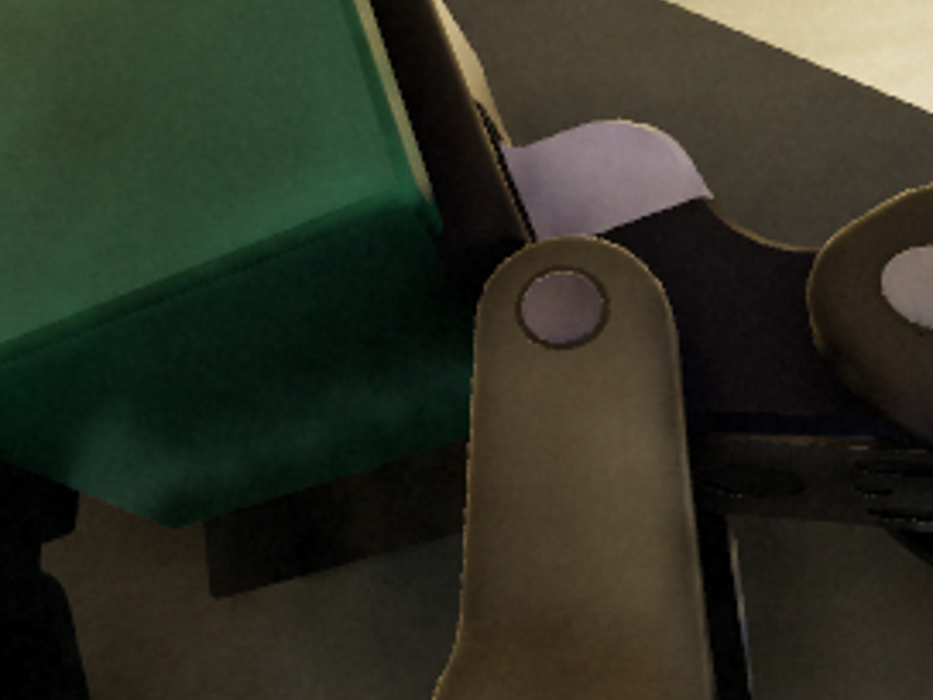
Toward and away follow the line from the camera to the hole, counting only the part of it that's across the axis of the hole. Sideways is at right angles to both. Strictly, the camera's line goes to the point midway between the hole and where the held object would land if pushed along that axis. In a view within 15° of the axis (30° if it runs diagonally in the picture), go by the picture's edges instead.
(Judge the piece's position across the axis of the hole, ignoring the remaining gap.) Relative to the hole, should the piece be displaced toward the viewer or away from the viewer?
Toward the viewer
